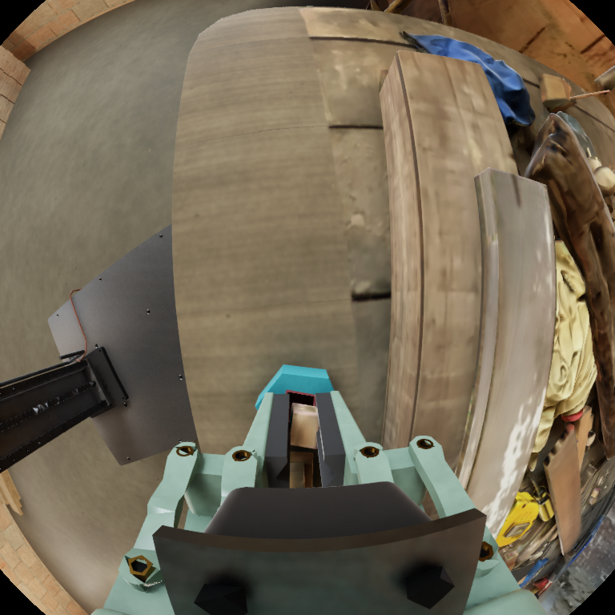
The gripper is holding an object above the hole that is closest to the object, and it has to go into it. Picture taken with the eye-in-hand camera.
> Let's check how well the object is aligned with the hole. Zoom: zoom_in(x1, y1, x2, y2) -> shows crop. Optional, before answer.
zoom_in(250, 350, 350, 450)
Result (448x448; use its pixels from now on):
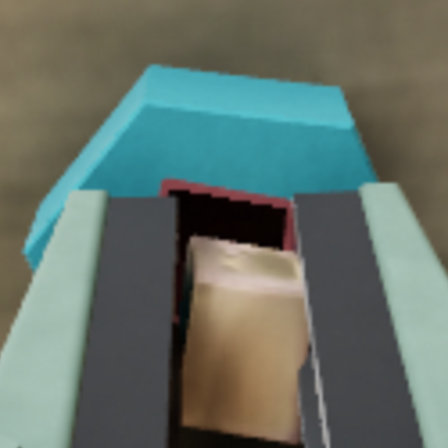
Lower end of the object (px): (241, 317)
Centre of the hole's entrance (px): (226, 279)
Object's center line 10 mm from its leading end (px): (243, 355)
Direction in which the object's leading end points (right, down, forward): [-0.04, -0.05, 1.00]
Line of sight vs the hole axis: 24°
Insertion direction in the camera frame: [-0.04, -0.05, 1.00]
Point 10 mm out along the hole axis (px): (227, 315)
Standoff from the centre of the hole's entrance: 3 mm
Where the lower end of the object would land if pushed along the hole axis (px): (240, 308)
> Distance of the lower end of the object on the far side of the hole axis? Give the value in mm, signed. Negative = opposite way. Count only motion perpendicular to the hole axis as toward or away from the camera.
+4
